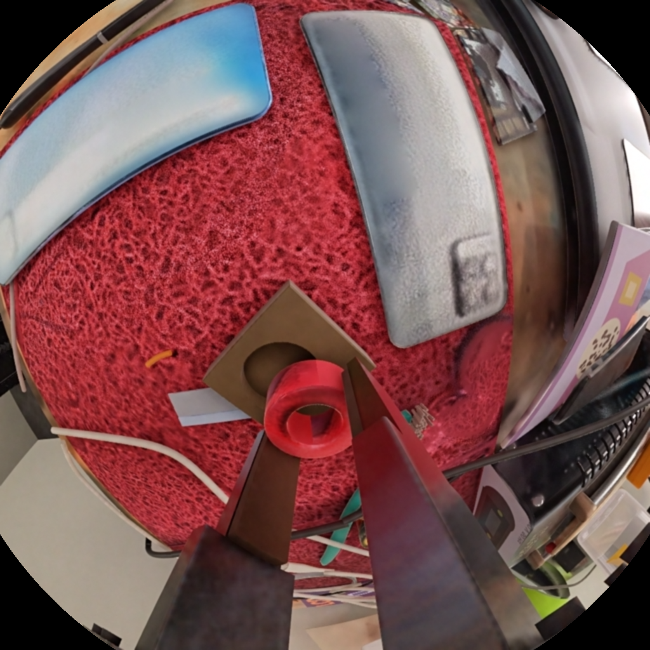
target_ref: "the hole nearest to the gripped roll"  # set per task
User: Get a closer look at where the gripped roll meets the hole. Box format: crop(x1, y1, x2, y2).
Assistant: crop(200, 260, 400, 460)
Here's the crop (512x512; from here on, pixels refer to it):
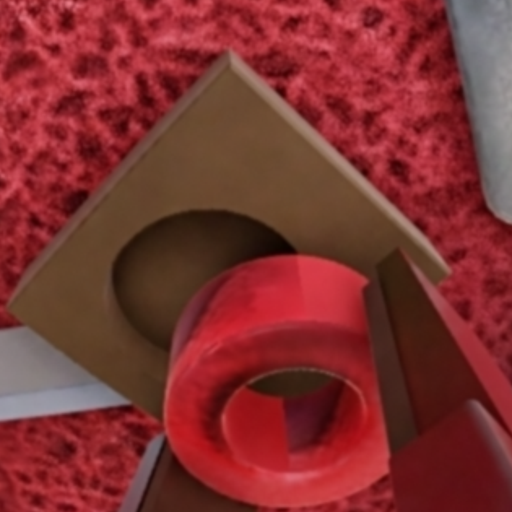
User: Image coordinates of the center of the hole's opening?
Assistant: (208, 307)
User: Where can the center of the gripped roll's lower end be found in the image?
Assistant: (286, 351)
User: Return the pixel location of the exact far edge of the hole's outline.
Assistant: (220, 391)
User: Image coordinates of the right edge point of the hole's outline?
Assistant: (313, 296)
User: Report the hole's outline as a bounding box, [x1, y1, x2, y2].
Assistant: [104, 208, 313, 392]
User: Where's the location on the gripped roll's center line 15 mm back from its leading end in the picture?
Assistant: (295, 426)
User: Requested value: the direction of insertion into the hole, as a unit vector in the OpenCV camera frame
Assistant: [-0.15, -0.30, 0.94]
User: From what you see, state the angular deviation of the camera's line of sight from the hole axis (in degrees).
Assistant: 29.3 degrees
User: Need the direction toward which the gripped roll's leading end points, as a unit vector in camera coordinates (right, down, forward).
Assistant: [-0.11, -0.37, 0.92]
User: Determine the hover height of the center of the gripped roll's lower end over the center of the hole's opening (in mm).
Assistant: 12 mm
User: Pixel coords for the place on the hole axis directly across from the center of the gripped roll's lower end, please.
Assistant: (209, 350)
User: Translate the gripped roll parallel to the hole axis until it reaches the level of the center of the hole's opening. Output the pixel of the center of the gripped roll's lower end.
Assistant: (278, 308)
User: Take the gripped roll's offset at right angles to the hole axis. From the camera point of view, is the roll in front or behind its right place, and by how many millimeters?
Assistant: Behind, 1 mm
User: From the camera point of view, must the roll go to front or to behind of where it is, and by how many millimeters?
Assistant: To front, 1 mm
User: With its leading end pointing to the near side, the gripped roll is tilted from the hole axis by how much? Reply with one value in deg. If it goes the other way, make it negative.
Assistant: 3.9
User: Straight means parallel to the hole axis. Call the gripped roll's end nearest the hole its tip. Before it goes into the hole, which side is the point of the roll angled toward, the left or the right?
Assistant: It's angled toward the right.
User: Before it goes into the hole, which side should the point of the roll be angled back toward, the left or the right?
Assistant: It should be angled back toward the left.
